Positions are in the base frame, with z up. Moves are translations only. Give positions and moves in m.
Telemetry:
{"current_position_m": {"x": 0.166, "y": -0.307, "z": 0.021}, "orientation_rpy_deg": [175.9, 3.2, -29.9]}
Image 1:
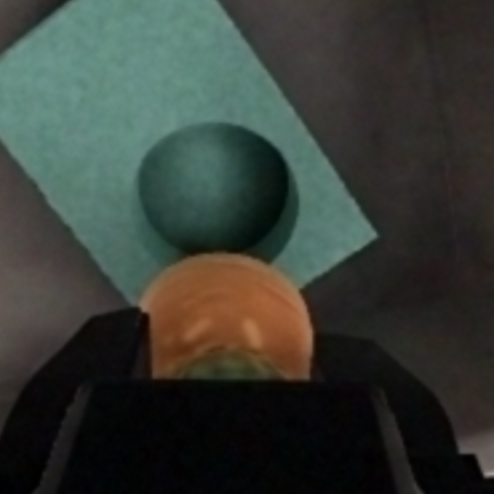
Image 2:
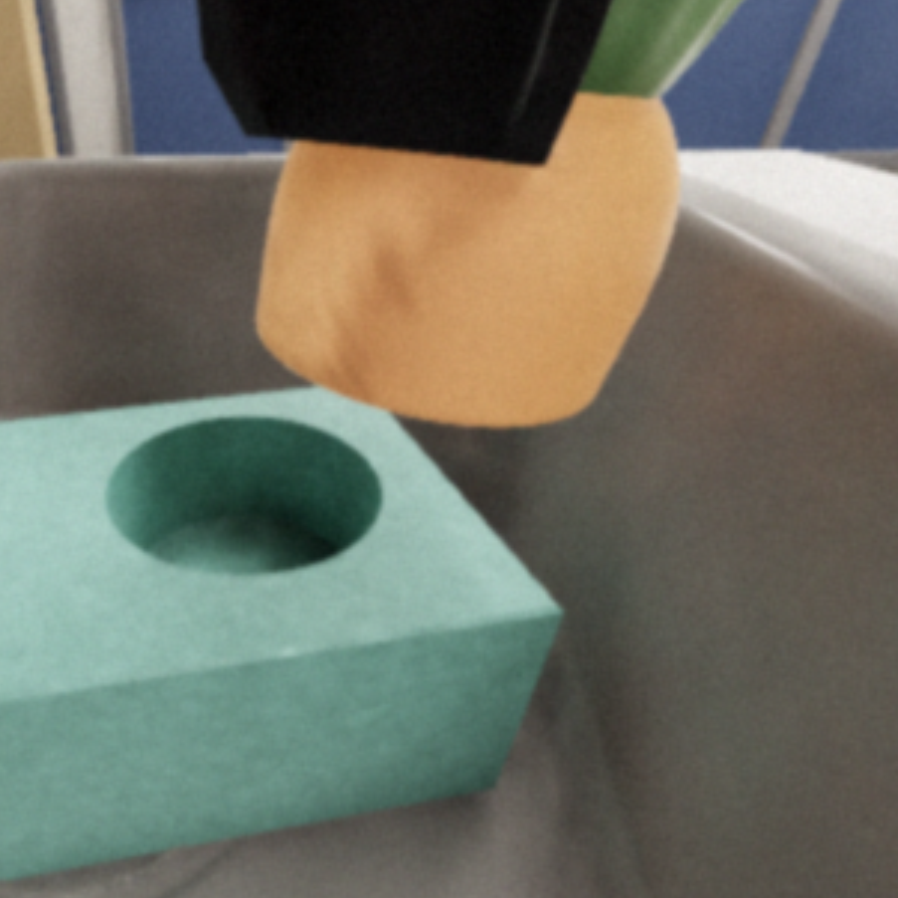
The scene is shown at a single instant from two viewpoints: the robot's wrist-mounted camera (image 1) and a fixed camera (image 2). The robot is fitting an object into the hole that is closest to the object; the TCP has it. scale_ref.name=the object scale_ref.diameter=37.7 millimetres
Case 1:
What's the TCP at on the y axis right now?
-0.307
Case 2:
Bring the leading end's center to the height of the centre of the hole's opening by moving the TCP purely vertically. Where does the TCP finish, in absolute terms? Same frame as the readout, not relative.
{"x": 0.166, "y": -0.307, "z": -0.004}
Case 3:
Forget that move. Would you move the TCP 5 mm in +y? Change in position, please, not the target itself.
{"x": 0.000, "y": 0.005, "z": 0.000}
